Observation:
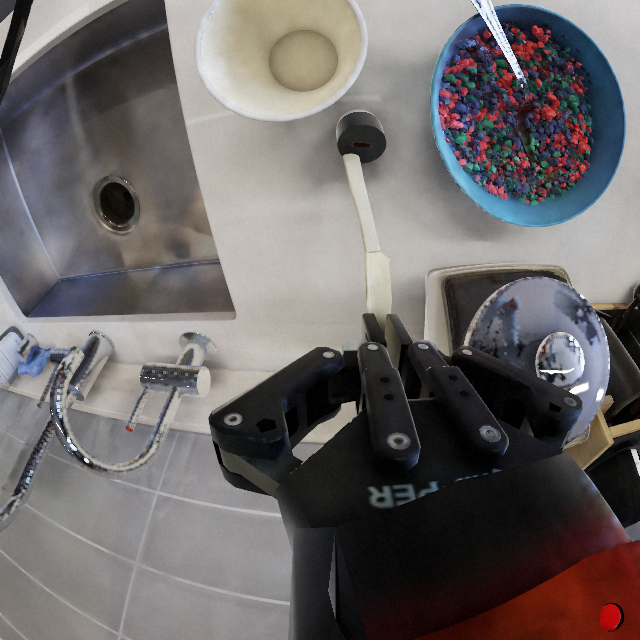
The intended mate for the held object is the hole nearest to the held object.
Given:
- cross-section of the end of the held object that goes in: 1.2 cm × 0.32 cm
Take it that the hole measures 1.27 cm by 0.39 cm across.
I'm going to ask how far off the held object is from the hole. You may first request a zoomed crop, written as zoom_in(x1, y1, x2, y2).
zoom_in(310, 110, 410, 210)
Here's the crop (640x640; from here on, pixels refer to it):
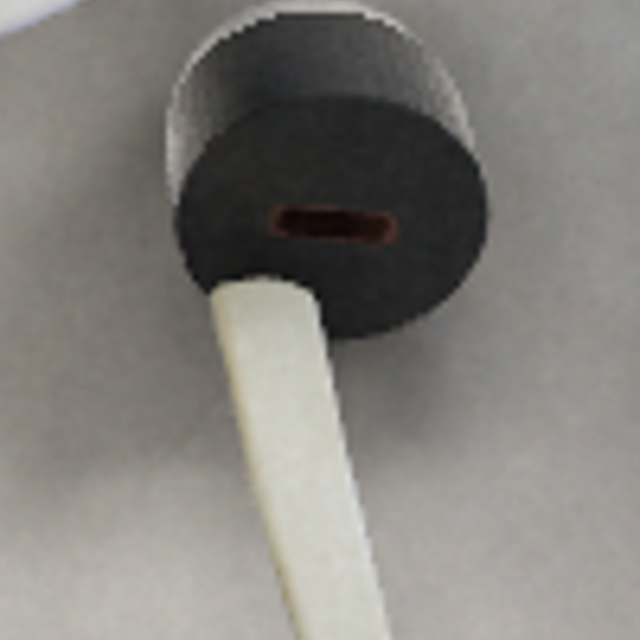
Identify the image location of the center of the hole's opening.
(333, 224)
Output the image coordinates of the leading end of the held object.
(259, 283)
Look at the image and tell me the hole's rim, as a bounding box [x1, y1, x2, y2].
[277, 207, 388, 241]
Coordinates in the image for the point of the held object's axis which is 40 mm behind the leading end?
(306, 551)
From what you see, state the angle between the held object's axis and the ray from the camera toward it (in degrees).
45.5 deg
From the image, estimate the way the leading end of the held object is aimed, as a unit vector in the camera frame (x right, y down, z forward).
[-0.07, -0.96, 0.26]
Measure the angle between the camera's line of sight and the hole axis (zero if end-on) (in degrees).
34.7 deg
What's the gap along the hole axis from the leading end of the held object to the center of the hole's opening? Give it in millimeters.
5.1 mm
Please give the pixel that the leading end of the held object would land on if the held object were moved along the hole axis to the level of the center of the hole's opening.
(256, 258)
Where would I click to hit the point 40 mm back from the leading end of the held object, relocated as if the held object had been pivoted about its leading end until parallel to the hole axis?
(288, 511)
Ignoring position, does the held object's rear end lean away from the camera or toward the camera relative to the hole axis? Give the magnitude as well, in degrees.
away, 9.4 deg
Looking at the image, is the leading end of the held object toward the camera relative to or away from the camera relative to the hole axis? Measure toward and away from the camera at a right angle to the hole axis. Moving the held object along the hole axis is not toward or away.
away
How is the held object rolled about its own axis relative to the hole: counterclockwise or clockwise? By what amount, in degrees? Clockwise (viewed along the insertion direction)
clockwise, 1.6 deg
